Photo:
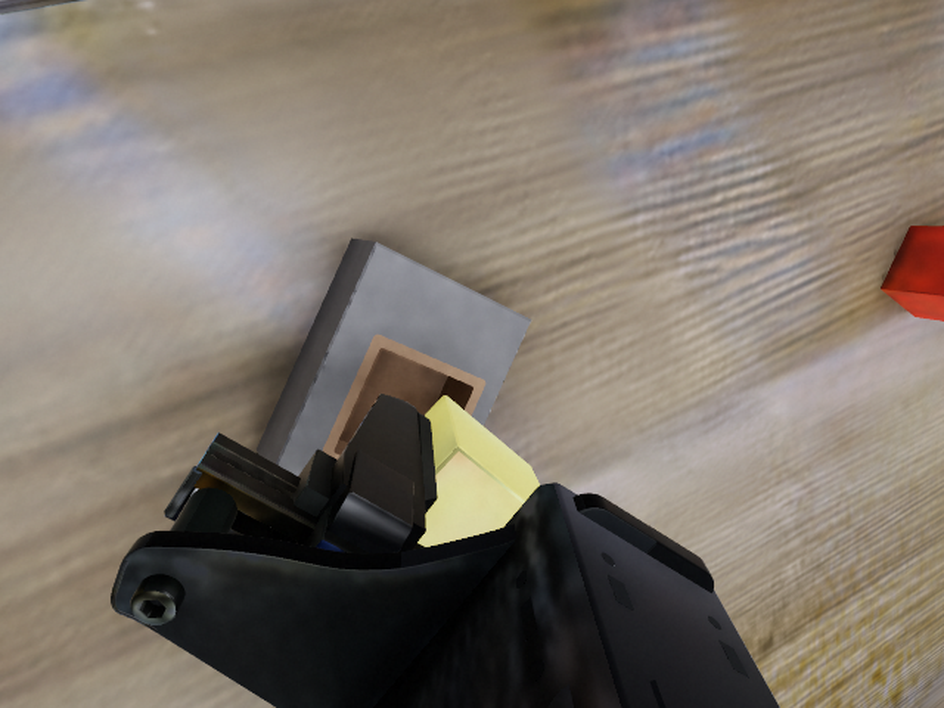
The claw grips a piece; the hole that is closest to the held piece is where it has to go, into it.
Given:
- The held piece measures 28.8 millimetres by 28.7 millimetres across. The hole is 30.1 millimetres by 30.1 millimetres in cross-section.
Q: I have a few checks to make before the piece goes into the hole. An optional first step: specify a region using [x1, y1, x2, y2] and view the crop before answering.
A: [170, 280, 540, 650]
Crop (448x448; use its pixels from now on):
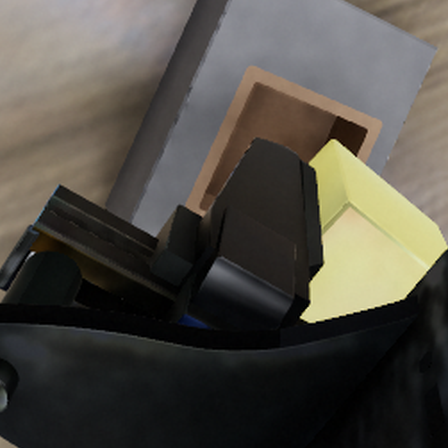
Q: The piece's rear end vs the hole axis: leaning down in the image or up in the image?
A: Down
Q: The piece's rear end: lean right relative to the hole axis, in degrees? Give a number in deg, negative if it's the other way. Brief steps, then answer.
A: Leading end at (337, 234)
20 mm back along its center line: (347, 284)
If it were straight, that would be at (380, 274)
The difference has a component of 31.9 px left
At about 5.36 px/mm, that's 31.9 / 5.36 = 6.0 mm
Its rear end leans asin(6.0 / 20) = 17° that way, so its leading end points right
Answer: -17
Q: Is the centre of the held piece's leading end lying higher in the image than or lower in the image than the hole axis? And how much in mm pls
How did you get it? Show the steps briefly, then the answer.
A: Leading end at (337, 234), hole at (286, 167)
Gap along the axis ≈ 27.4 mm
Pushed straight in, it lands at (290, 192)
Its miss has a component of 26.1 px down in the image
Scale that way ≈ 4.28 px/mm
Offset = 26.1 / 4.28 = 6.1 mm
Answer: Lower, 6.1 mm
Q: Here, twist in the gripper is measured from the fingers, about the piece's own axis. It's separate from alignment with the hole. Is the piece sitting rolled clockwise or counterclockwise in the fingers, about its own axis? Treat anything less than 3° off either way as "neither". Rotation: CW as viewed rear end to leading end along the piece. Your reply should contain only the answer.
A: Clockwise
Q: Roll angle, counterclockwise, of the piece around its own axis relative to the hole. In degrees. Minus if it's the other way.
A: -15
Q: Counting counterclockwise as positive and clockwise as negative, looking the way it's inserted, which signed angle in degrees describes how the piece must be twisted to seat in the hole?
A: 15°
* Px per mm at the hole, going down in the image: 4.3
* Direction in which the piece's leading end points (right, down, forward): [-0.12, -0.26, 0.96]
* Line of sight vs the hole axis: 25°
